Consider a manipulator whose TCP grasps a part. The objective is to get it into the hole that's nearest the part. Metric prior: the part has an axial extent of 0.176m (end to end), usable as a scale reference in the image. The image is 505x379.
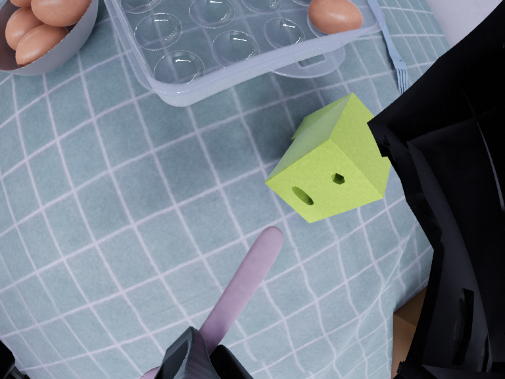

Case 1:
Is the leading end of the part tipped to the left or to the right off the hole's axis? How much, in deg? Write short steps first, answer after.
Leading end at (278, 228)
50 mm back along its center line: (232, 299)
If it were straight, that would be at (233, 300)
The difference has a component of 1.4 px to the left
At about 1.9 px/mm, that's 1.4 / 1.9 = 0.7 mm
Its tail end leans asin(0.7 / 50) = 1° that way, so its leading end points to the right
So: right, 1°
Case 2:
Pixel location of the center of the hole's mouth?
(302, 196)
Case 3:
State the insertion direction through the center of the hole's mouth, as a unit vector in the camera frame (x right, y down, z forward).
[0.51, -0.69, 0.51]
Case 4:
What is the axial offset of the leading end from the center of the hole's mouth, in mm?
29.4 mm
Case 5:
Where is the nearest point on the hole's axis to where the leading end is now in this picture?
(283, 230)
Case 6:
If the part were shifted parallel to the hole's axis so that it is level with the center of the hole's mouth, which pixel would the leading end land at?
(298, 193)
